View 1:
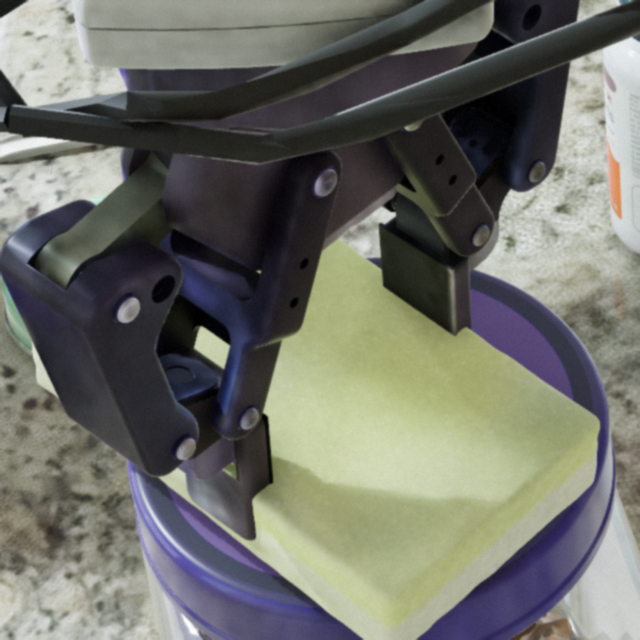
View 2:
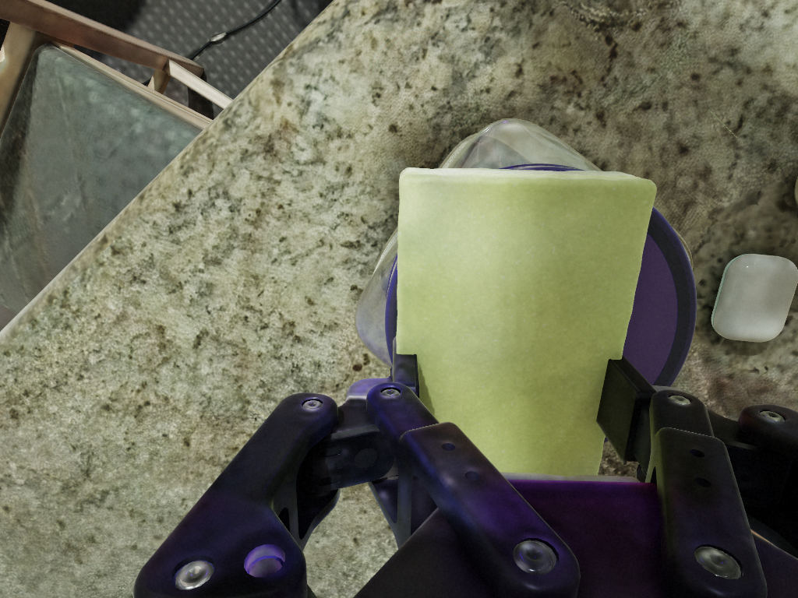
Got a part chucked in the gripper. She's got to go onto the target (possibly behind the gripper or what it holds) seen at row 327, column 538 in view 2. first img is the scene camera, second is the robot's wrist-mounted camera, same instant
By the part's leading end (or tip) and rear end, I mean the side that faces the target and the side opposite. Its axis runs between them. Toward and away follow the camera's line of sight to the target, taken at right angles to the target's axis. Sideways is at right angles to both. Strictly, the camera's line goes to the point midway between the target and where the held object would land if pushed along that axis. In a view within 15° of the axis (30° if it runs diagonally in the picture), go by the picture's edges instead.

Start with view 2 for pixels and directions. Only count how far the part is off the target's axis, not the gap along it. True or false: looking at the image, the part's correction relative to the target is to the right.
True
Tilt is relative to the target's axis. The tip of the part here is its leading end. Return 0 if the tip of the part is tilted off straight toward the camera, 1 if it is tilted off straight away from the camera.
0
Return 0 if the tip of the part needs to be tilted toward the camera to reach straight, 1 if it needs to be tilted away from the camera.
1
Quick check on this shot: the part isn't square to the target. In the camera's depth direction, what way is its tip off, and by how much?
Toward the camera, 6°
